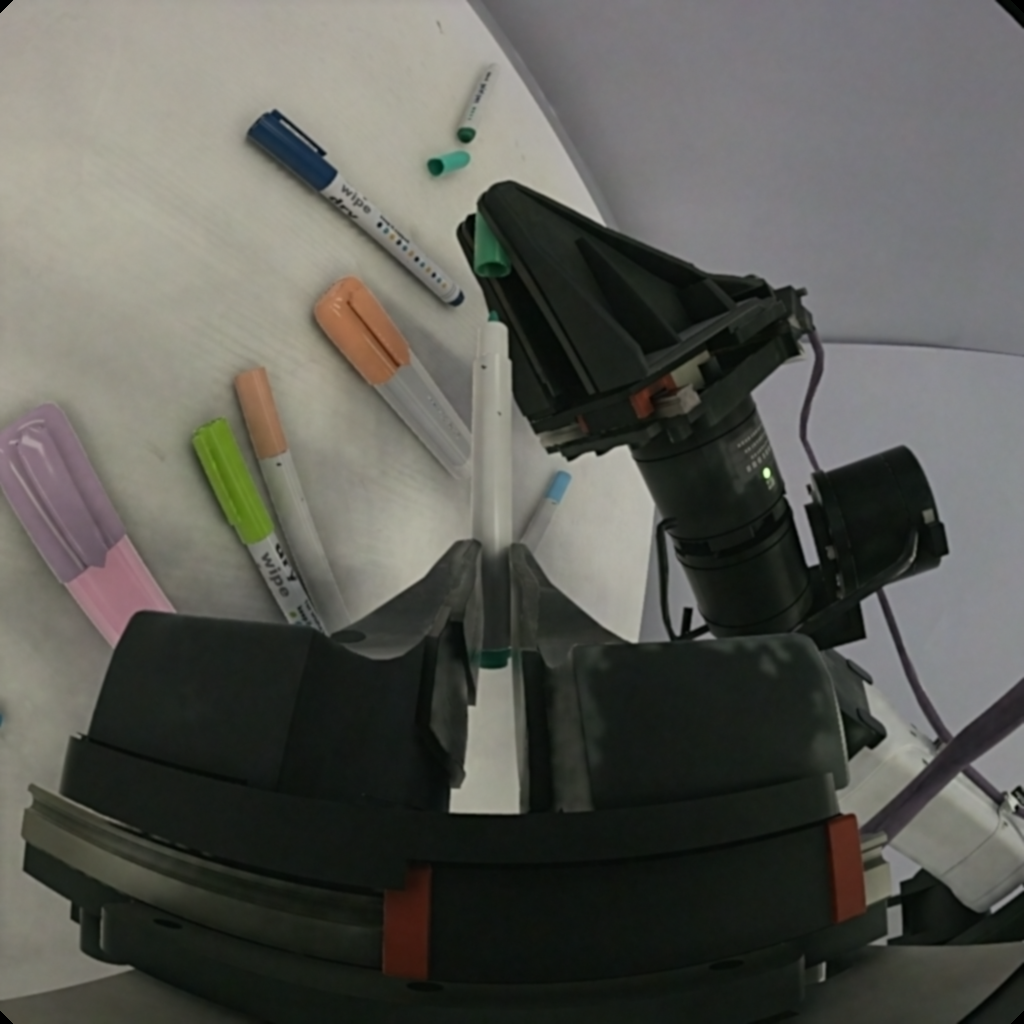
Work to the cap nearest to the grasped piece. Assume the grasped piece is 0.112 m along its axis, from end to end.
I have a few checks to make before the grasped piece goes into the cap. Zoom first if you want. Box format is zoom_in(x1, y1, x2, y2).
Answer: zoom_in(410, 240, 600, 430)
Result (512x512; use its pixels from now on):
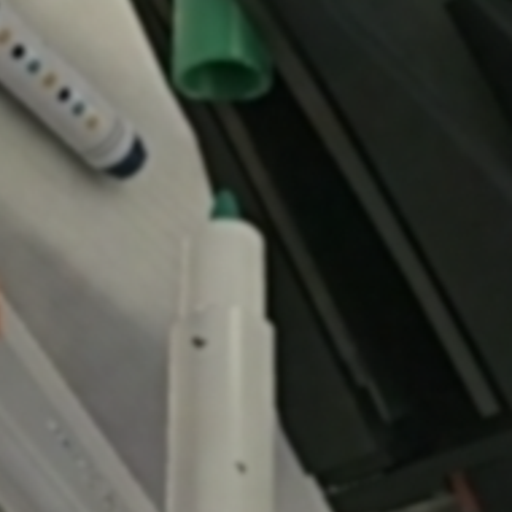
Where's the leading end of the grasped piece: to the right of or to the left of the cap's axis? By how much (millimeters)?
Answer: right, 0.4 mm
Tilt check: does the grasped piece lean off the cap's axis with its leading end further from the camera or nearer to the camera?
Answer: further
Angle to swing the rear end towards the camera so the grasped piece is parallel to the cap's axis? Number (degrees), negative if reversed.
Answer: -5
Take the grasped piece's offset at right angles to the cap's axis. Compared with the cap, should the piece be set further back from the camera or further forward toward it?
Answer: Further forward
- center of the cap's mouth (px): (222, 79)
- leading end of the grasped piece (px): (224, 192)
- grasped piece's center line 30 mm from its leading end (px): (221, 419)
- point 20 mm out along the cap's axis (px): (220, 223)
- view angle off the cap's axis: 60 degrees
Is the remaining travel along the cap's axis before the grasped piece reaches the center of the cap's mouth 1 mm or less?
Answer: no
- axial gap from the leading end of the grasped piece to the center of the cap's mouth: 14.3 mm
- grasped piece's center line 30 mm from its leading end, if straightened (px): (222, 425)
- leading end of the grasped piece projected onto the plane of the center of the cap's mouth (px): (225, 92)
